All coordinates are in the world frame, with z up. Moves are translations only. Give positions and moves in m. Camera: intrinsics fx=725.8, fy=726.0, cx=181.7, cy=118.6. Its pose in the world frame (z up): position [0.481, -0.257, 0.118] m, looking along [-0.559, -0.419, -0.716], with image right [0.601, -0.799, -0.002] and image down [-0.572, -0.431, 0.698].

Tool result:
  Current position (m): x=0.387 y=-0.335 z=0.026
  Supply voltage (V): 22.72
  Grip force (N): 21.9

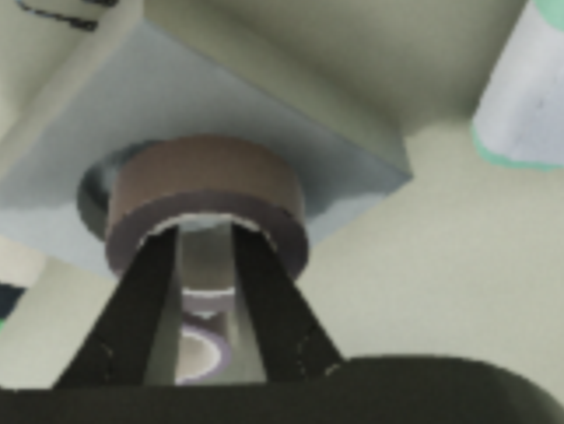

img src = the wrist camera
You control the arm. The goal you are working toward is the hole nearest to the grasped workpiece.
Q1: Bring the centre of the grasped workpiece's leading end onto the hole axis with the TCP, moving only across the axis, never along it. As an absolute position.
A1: x=0.380 y=-0.331 z=0.026
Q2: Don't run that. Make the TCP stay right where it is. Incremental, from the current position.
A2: x=0.000 y=0.000 z=0.000
